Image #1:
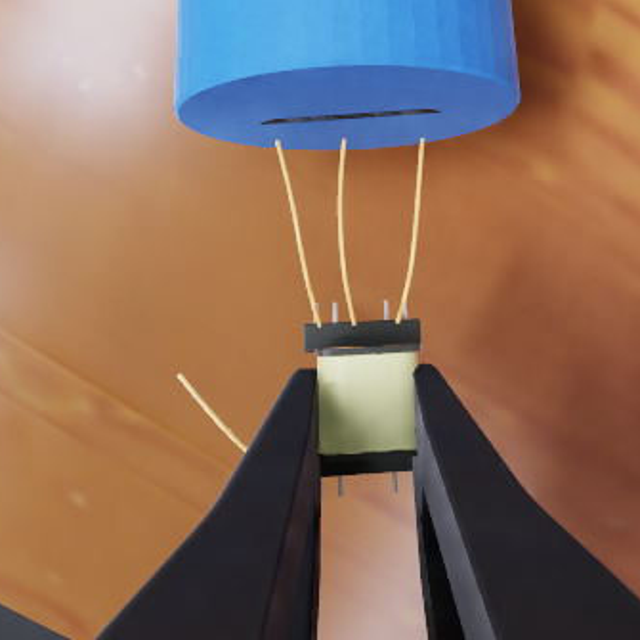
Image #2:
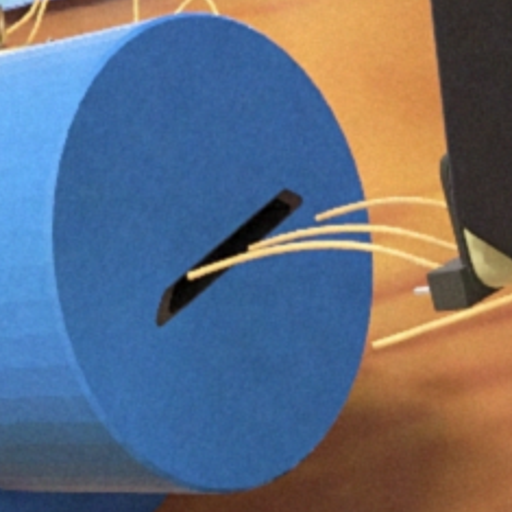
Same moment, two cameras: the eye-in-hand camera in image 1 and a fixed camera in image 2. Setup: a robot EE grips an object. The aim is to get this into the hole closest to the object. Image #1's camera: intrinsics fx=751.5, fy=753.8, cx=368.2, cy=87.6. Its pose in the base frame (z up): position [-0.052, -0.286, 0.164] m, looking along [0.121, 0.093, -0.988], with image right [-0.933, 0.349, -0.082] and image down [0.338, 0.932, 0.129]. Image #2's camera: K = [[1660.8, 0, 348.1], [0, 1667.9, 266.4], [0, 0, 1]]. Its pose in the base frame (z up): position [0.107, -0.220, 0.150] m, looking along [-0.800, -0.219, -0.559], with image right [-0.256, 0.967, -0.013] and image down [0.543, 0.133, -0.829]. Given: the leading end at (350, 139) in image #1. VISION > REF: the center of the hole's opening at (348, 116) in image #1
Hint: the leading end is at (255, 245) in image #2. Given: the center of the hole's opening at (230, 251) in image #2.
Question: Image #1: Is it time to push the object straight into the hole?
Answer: No. Twist the object 13° counterclockwise, as seen from its tail end. Then push it straight in.

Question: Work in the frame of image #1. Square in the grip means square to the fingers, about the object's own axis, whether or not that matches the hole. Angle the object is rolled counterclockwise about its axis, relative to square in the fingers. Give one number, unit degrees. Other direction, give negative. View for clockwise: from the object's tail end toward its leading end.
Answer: -5
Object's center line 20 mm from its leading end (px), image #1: (356, 276)
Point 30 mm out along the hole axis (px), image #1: (356, 323)
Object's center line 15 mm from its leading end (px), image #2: (366, 229)
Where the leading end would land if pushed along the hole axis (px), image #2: (230, 247)
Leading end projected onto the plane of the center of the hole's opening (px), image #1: (350, 115)
